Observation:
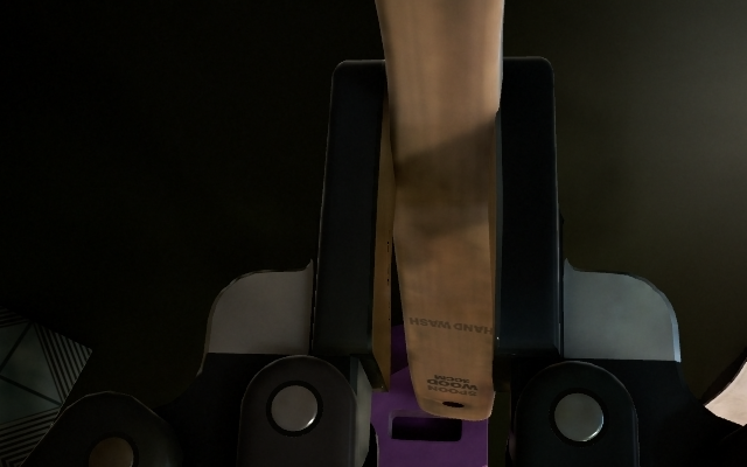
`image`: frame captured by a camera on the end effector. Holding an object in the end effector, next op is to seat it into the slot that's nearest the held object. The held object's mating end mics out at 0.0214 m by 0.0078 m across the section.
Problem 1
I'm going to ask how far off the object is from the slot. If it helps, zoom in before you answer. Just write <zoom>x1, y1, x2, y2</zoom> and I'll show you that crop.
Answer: <zoom>370, 257, 580, 467</zoom>
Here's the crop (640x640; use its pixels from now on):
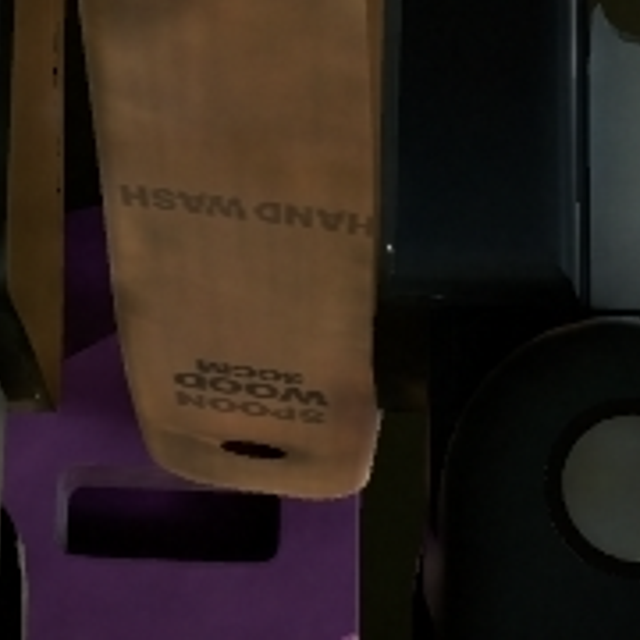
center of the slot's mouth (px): (167, 513)
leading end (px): (261, 457)
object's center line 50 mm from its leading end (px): (255, 329)
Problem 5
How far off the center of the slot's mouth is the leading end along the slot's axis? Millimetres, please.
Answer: Hard to tell from nearly end-on: probably 0 to 24 mm. A look from the side would help.
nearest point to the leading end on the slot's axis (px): (158, 485)
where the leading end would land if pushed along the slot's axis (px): (264, 485)
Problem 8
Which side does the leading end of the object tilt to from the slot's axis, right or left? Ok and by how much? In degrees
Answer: left, 1°
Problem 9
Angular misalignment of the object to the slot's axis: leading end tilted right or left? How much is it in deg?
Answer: left, 1°
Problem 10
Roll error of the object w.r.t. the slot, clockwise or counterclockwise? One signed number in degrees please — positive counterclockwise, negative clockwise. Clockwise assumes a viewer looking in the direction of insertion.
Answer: -6
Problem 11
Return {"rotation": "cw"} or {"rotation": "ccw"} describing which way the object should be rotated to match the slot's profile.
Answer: {"rotation": "ccw"}
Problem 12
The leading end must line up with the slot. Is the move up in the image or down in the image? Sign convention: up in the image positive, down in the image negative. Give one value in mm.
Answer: -3
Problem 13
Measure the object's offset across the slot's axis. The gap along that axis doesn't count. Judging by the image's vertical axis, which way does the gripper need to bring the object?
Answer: Down
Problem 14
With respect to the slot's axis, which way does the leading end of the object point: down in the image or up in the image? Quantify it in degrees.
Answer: 0°
